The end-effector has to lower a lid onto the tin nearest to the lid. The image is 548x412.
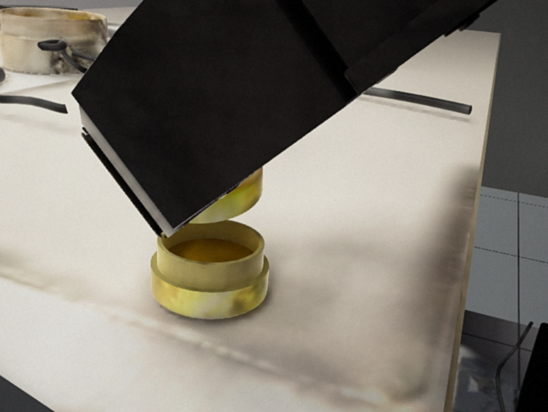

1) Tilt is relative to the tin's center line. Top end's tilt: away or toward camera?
toward
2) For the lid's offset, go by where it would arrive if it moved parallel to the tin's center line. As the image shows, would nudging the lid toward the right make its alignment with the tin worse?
No
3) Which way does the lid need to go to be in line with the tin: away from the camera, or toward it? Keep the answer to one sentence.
It needs to go toward the camera.
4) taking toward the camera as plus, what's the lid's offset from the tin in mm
-6.9 mm
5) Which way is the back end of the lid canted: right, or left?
It's canted left.
